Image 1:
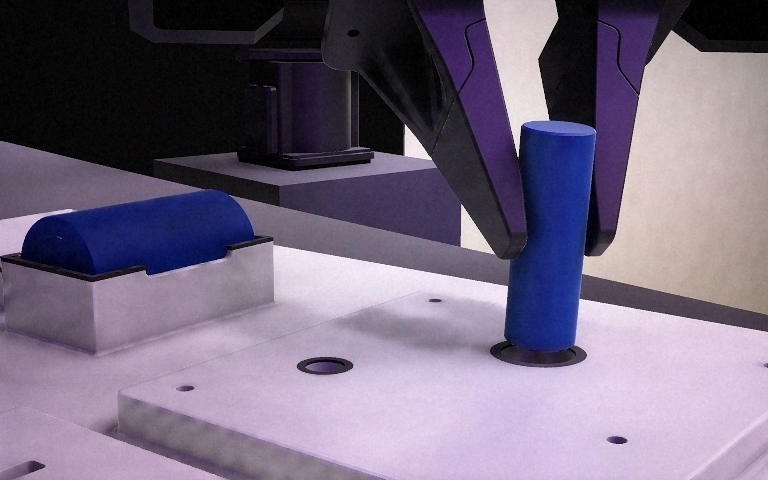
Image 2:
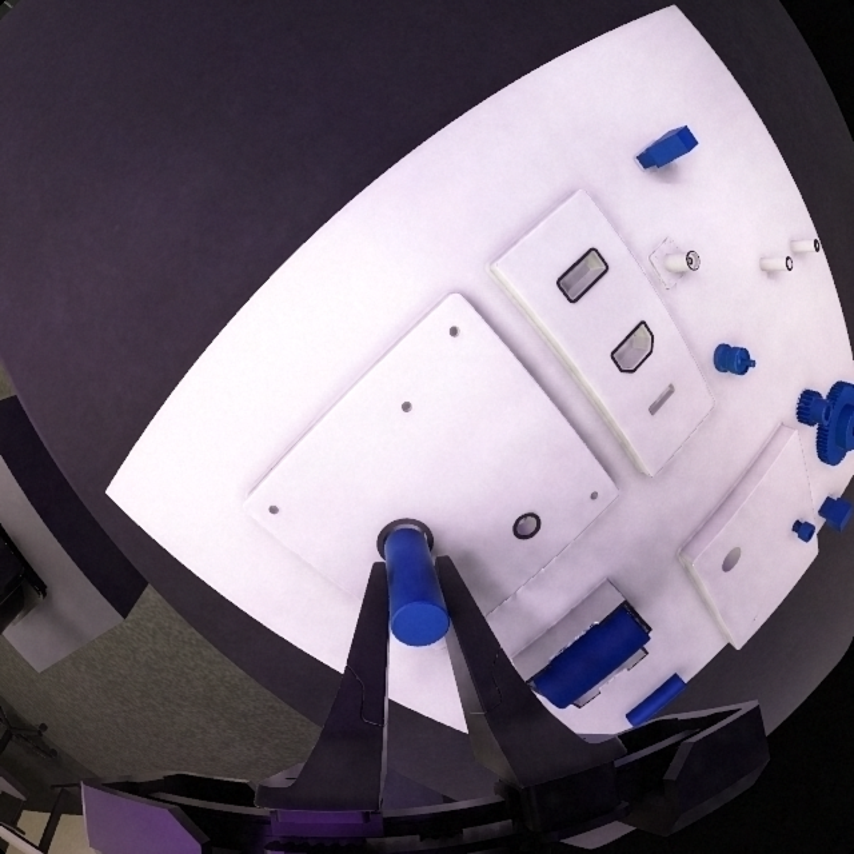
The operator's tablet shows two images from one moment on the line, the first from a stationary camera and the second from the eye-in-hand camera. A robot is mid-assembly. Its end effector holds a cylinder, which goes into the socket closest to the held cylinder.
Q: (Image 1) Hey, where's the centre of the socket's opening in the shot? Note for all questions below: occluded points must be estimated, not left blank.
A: (538, 352)
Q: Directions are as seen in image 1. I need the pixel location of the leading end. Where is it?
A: (539, 340)
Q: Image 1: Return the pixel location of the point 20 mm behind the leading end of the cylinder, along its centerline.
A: (546, 256)
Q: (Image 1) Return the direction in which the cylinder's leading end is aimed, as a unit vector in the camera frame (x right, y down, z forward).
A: [-0.05, 0.96, 0.27]
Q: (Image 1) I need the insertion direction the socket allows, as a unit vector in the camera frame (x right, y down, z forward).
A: [-0.01, 0.98, 0.20]
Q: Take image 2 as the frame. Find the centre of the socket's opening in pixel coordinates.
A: (405, 543)
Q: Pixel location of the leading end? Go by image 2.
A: (406, 546)
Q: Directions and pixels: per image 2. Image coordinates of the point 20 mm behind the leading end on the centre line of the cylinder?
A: (410, 573)
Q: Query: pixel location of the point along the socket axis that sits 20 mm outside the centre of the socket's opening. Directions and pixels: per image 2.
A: (411, 573)
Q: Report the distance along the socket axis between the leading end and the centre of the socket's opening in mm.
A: 3.1 mm
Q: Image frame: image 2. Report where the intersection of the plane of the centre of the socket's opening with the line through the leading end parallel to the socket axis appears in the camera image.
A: (405, 542)
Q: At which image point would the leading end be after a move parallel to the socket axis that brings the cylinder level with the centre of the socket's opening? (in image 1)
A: (538, 352)
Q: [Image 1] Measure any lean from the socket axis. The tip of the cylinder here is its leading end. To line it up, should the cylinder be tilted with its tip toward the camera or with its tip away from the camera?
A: Tilt it 4.0° with its tip toward the camera.
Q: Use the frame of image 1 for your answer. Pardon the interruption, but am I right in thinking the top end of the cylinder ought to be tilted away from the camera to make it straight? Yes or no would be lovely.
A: Yes
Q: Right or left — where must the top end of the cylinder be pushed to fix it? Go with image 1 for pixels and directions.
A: It must be pushed to the left.
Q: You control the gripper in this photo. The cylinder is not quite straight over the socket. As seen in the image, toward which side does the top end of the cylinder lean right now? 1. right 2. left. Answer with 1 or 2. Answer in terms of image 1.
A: 1
